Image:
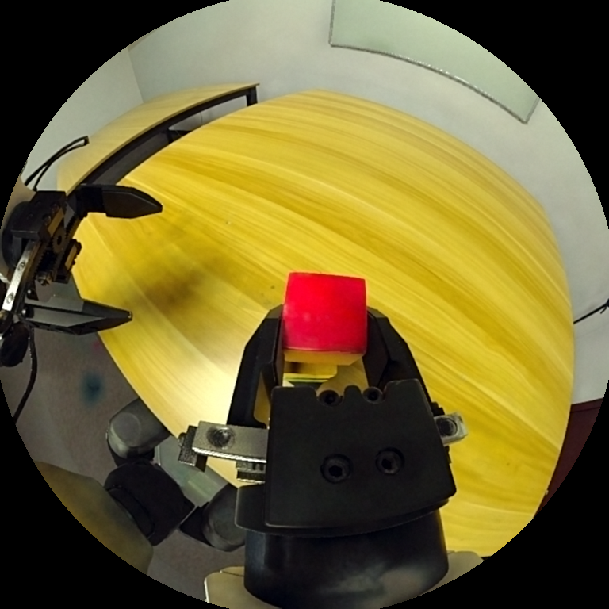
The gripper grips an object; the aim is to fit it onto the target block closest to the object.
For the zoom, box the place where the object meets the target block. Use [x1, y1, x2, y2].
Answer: [210, 250, 360, 400]
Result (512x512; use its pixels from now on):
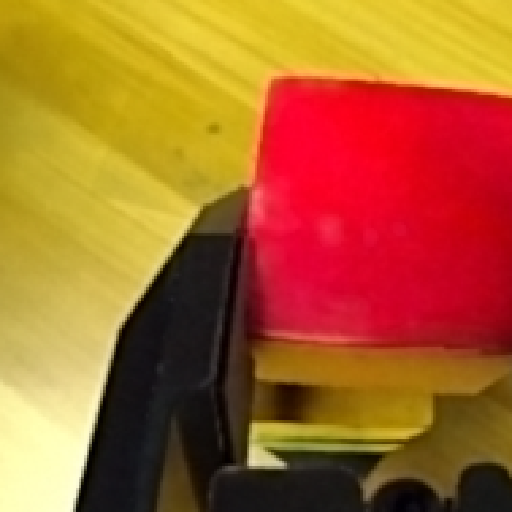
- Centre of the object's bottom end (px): (374, 284)
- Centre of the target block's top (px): (332, 323)
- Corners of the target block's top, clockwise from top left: (232, 221), (433, 227), (438, 428), (221, 424)
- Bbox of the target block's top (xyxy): [221, 221, 438, 428]
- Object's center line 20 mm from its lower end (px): (384, 252)
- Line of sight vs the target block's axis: 12°
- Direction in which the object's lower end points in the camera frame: [-0.02, 0.38, 0.92]
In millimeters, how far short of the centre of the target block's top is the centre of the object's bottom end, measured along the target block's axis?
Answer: Unclear when looking along the axis: about 0 to 4 mm. A side view would settle it.
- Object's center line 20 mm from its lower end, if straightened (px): (387, 251)
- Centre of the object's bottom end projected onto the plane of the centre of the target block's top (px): (373, 286)
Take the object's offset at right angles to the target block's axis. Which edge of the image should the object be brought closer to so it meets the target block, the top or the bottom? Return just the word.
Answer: bottom
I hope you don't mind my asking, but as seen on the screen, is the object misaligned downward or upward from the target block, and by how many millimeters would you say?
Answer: Upward, 7.1 mm
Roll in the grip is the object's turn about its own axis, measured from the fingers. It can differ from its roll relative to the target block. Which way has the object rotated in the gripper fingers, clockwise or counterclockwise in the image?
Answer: Clockwise
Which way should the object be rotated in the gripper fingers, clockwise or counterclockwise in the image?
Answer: Counterclockwise
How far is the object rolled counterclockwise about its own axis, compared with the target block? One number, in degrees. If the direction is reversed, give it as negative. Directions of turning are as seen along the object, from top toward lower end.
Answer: -4
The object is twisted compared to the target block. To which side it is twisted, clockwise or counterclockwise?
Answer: Clockwise
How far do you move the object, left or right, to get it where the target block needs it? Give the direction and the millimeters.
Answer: 7.7 mm left
